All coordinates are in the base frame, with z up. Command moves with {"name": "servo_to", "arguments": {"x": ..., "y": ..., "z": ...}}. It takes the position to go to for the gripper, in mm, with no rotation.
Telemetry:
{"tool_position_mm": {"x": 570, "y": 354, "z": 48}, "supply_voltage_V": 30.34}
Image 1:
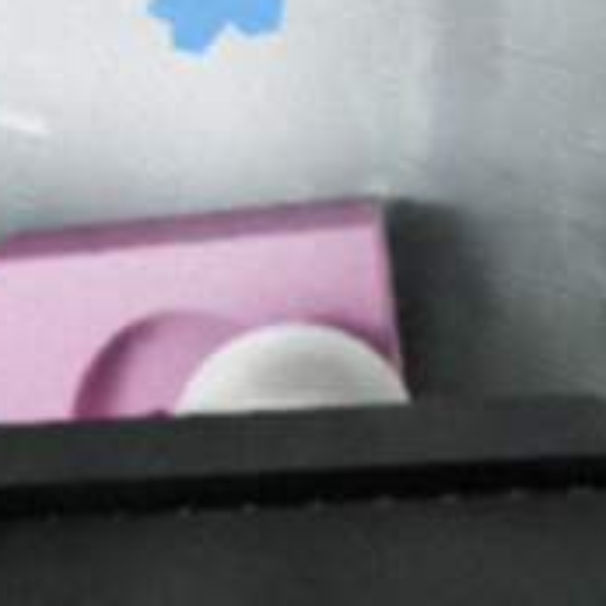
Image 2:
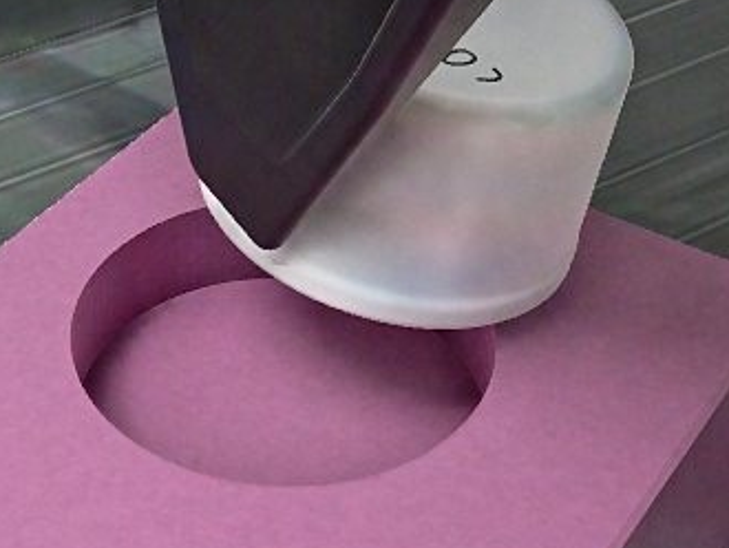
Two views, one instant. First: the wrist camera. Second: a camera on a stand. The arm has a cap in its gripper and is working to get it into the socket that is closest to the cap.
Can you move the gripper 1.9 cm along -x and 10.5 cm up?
{"name": "servo_to", "arguments": {"x": 551, "y": 354, "z": 153}}
